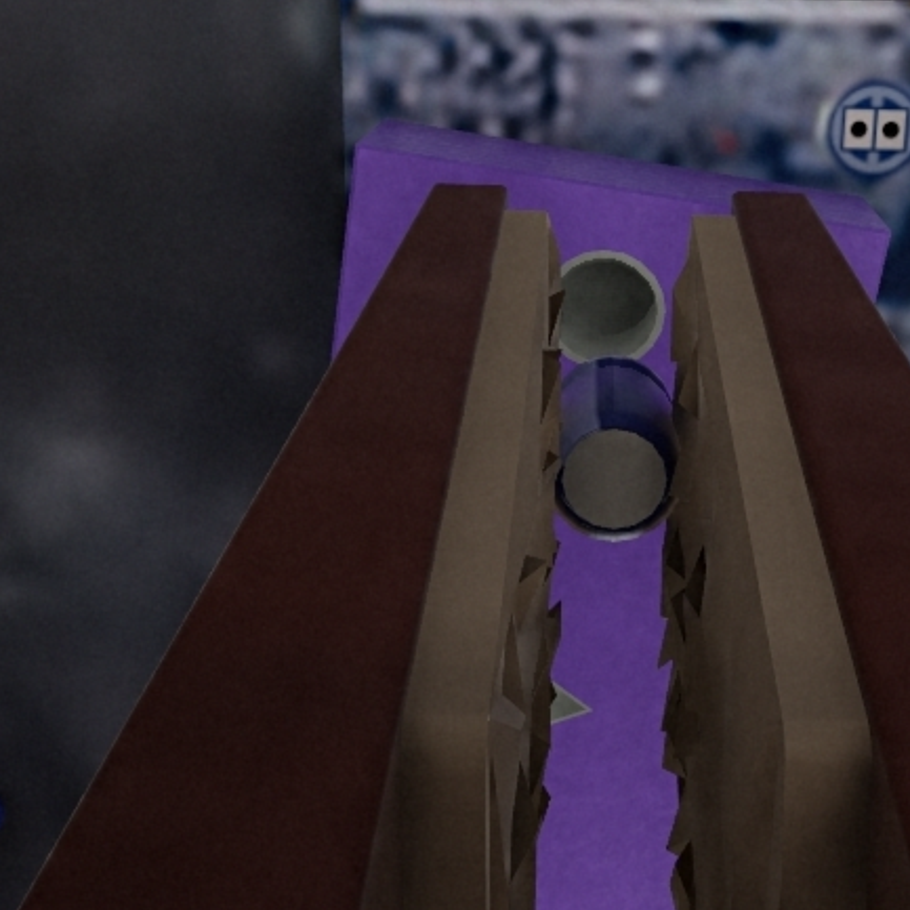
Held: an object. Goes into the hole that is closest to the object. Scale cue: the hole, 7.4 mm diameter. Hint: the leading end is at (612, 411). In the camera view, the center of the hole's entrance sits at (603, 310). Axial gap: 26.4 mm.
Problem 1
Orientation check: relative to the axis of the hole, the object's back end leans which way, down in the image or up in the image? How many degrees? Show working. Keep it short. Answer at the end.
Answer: Leading end at (612, 411)
10 mm back along its center line: (614, 473)
If it were straight, that would be at (609, 483)
The difference has a component of 10.6 px up in the image
At about 20.69 px/mm, that's 10.6 / 20.69 = 0.5 mm
Its back end leans asin(0.5 / 10) = 3° that way, so its leading end points down in the image
Answer: up, 3°

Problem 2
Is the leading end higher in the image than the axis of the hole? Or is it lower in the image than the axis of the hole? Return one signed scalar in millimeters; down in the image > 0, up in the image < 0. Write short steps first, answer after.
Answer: Leading end at (612, 411), hole at (603, 310)
Gap along the axis ≈ 26.4 mm
Pushed straight in, it lands at (616, 287)
Its miss has a component of 23.4 px up in the image
Scale that way ≈ 13.97 px/mm
Offset = 23.4 / 13.97 = 1.7 mm
Answer: -1.7

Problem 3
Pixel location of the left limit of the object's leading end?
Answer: (551, 411)

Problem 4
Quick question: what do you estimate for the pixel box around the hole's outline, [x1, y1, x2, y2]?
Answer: [550, 258, 657, 361]

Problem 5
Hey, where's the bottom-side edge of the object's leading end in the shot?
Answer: (611, 469)

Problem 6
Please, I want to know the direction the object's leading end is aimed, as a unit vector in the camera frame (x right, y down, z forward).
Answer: [0.00, -0.24, 0.97]

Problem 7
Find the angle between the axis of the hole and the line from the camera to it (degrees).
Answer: 15°

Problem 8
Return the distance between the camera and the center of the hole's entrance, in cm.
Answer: 10.1 cm

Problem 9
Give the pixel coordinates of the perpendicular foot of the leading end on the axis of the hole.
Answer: (595, 441)
